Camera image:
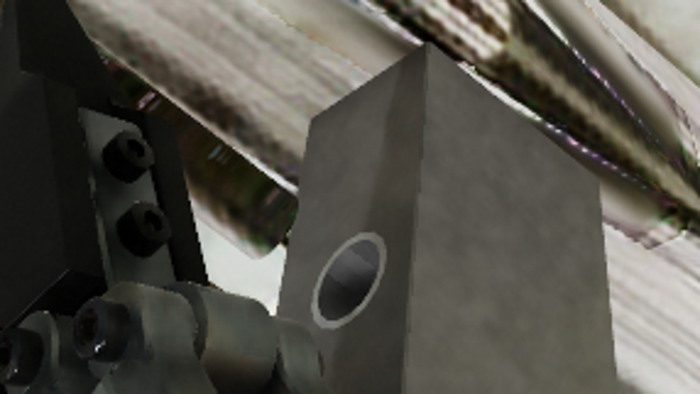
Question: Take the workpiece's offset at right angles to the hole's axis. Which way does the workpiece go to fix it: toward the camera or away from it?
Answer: Away from the camera, 3.1 mm.

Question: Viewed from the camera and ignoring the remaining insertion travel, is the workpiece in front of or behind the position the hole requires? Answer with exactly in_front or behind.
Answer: in_front

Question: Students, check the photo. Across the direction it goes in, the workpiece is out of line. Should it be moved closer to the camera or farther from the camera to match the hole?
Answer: Farther
